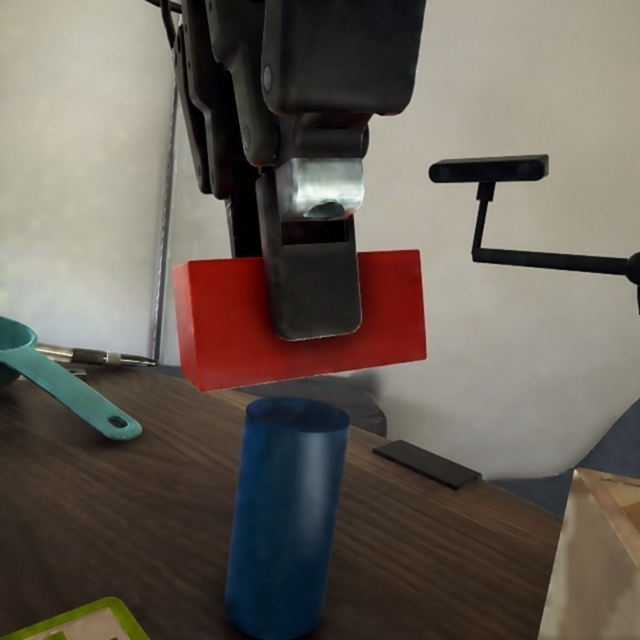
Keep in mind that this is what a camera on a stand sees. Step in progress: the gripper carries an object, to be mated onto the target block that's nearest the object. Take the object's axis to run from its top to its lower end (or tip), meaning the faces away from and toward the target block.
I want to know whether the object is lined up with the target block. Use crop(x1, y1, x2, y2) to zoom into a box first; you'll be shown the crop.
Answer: crop(120, 180, 480, 540)
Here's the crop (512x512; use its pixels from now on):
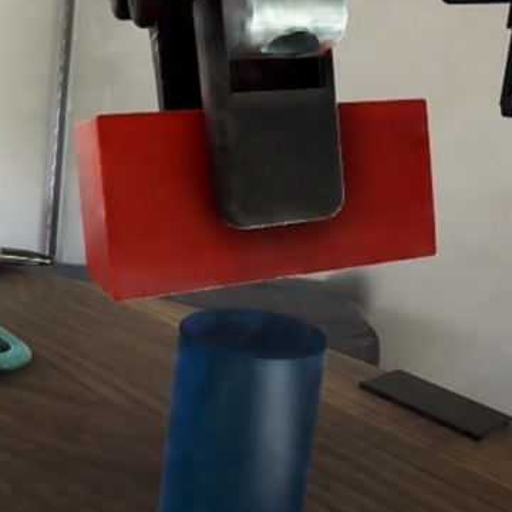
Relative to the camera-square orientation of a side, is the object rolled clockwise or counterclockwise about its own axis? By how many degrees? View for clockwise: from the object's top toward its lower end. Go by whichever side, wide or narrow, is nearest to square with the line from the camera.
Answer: counterclockwise, 20°
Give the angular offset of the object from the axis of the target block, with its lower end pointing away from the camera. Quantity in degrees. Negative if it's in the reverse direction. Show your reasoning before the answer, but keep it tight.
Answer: If it were straight, the object would be seen about 76° from end-on
It's seen about 81° from end-on
Its top leans 81 - 76 = 5° away from the camera, so its lower end points towards the camera
=> -5
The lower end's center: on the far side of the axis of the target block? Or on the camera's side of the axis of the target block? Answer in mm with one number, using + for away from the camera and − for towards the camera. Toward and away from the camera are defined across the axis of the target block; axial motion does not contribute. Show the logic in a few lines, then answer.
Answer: Lower end at [259, 267], target block at [254, 330]
Gap along the axis ≈ 13.8 mm
Pushed straight on, it lands at [251, 336]
Its miss has a component of 6.5 px towards the camera
Scale that way ≈ 1.71 px/mm
Offset = 6.5 / 1.71 = 3.8 mm
=> -3.8
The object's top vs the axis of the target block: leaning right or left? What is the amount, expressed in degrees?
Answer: left, 11°
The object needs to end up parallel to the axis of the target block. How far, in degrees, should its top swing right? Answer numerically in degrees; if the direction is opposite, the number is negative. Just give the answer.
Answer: +11
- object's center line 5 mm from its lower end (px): [257, 240]
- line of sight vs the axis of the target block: 71°
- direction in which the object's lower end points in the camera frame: [0.07, 0.99, 0.08]
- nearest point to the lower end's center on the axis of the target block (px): [262, 262]
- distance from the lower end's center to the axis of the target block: 3.9 mm
